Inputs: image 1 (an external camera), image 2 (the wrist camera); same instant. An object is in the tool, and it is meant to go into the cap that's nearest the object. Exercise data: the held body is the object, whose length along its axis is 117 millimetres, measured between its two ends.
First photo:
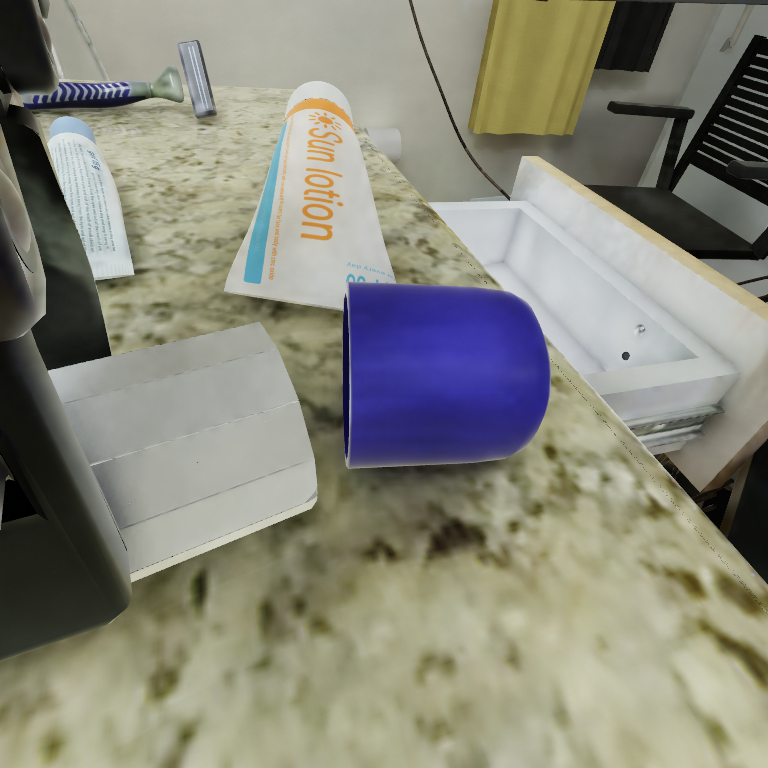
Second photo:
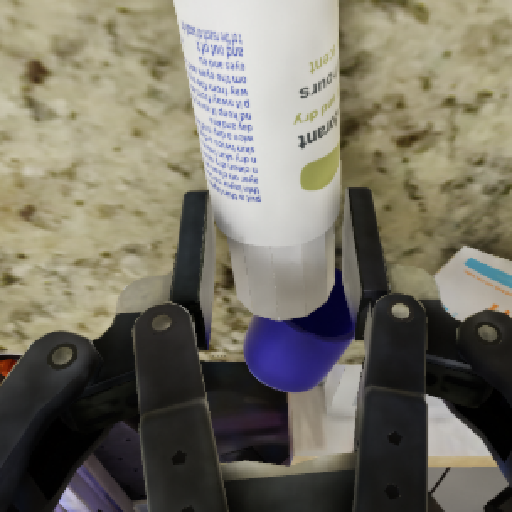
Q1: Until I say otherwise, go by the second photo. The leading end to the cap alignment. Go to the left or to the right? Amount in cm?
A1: 1.26 cm right
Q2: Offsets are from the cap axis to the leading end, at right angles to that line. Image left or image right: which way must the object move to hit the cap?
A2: Image right
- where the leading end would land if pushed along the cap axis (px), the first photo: (350, 414)
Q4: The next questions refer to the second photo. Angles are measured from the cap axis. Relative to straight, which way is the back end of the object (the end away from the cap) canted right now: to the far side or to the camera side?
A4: Camera side
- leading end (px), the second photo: (285, 280)
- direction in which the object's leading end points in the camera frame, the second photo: [0.00, 0.78, 0.62]
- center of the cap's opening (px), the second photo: (318, 296)
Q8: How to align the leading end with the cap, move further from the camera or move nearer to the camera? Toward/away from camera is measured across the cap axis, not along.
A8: further
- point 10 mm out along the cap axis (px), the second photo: (329, 278)
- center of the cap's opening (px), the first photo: (346, 376)
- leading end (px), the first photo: (280, 415)
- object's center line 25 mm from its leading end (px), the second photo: (279, 224)
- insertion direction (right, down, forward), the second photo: [-0.40, 0.73, 0.55]
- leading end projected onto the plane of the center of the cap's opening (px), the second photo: (273, 302)
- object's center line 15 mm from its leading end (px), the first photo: (188, 444)
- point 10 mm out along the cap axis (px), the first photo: (297, 376)
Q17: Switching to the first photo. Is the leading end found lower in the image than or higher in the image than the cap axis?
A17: lower
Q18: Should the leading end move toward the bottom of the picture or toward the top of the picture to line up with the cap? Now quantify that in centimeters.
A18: 0.72 cm up
